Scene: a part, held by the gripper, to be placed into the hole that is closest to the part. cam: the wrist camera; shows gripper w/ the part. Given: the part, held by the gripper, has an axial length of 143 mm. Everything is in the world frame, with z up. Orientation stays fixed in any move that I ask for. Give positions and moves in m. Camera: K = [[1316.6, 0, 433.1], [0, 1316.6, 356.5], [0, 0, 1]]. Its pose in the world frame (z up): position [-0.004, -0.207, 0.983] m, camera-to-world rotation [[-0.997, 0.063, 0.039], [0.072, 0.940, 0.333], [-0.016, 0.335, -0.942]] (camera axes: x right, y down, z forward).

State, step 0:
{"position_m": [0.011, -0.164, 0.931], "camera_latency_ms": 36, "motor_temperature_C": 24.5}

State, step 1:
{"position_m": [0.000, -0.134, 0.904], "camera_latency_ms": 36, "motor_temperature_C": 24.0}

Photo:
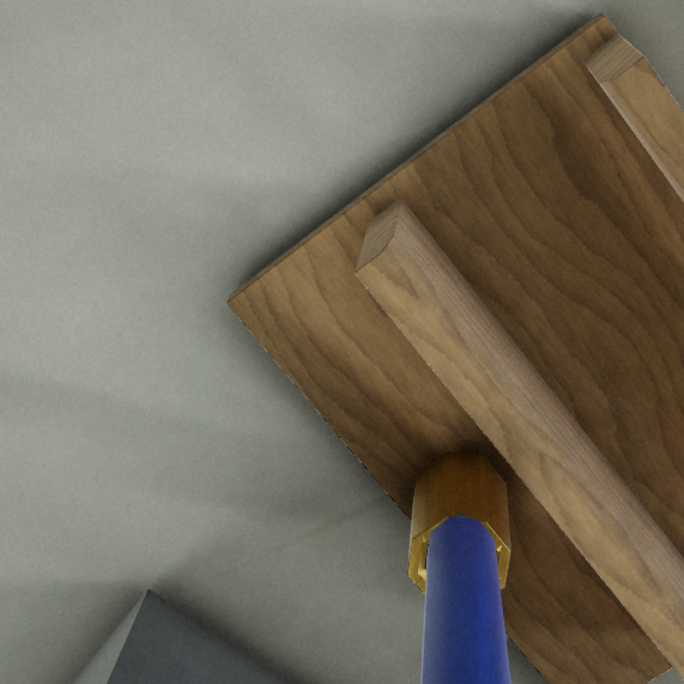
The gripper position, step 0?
[0.011, -0.164, 0.931]
